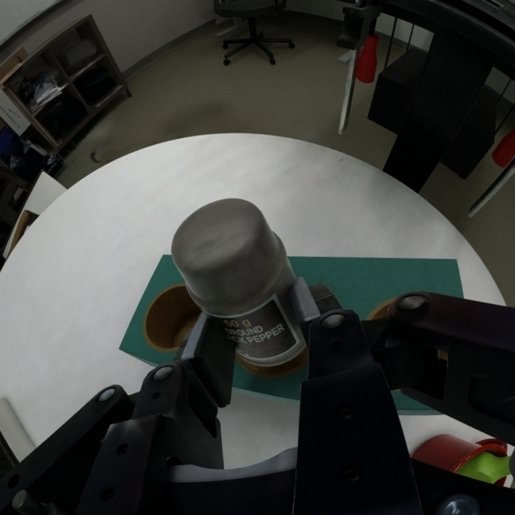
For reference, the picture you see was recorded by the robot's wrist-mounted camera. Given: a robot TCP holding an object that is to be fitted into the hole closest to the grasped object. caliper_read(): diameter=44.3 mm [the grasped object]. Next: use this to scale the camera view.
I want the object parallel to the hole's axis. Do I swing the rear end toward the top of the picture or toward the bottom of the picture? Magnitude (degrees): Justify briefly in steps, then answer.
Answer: Leading end at (270, 325)
50 mm back along its center line: (234, 264)
If it were straight, that would be at (232, 269)
The difference has a component of 4.3 px toward the top of the picture
At about 2.27 px/mm, that's 4.3 / 2.27 = 1.9 mm
Its rear end leans asin(1.9 / 50) = 2° that way, so its leading end points toward the bottom of the picture
Answer: 2° down
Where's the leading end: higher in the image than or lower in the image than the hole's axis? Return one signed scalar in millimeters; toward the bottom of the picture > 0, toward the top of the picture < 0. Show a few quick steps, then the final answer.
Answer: Leading end at (270, 325), hole at (274, 331)
Gap along the axis ≈ 16.5 mm
Pushed straight in, it lands at (278, 336)
Its miss has a component of 5.3 px toward the bottom of the picture
Scale that way ≈ 1.63 px/mm
Offset = 5.3 / 1.63 = 3.3 mm
Answer: 3.3
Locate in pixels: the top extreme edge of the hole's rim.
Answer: (273, 294)
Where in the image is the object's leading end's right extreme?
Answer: (314, 318)
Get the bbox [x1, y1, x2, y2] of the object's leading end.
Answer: [229, 288, 314, 367]
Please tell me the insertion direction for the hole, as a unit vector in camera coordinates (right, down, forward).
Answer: [0.30, 0.60, 0.74]
